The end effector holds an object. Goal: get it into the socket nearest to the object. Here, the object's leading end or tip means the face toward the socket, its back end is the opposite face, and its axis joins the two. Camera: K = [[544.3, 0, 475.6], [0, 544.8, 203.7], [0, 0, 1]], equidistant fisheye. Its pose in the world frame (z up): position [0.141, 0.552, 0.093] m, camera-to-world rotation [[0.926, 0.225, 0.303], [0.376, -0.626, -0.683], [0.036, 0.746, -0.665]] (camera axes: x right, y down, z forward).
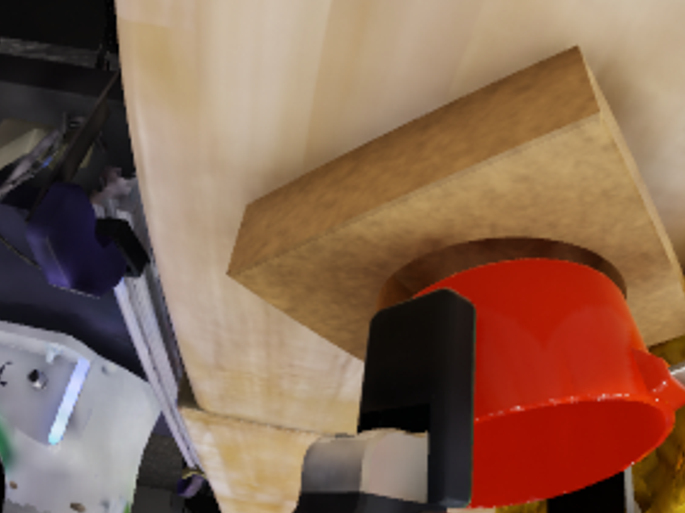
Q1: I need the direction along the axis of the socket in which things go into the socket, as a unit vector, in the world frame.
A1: [0.00, 0.00, -1.00]
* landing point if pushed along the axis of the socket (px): [502, 315]
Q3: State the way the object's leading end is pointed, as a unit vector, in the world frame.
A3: [-0.08, -0.13, -0.99]
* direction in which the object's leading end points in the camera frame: [-0.16, -0.67, 0.72]
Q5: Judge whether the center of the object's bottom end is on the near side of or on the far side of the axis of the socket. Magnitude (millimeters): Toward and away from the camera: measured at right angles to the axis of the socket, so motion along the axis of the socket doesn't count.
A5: 0.3 mm to the far side
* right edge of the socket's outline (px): [625, 303]
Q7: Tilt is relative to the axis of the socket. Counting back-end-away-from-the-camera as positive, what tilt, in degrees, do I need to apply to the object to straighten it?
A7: 5 degrees
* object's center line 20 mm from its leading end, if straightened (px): [509, 415]
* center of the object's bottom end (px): [504, 337]
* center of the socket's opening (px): [502, 314]
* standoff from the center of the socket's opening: 6.3 mm
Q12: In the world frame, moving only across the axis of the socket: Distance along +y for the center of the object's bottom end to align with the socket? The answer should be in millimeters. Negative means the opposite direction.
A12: 0.2
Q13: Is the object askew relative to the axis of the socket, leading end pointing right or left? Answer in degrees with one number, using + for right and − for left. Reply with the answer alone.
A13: -7
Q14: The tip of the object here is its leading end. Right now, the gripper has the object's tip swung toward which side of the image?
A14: Left
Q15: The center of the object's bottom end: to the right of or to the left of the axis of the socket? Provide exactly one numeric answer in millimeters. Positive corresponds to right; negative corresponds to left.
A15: 0.1
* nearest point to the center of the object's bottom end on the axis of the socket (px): [503, 337]
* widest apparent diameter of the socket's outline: 251 px
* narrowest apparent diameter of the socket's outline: 128 px
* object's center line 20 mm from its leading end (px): [521, 411]
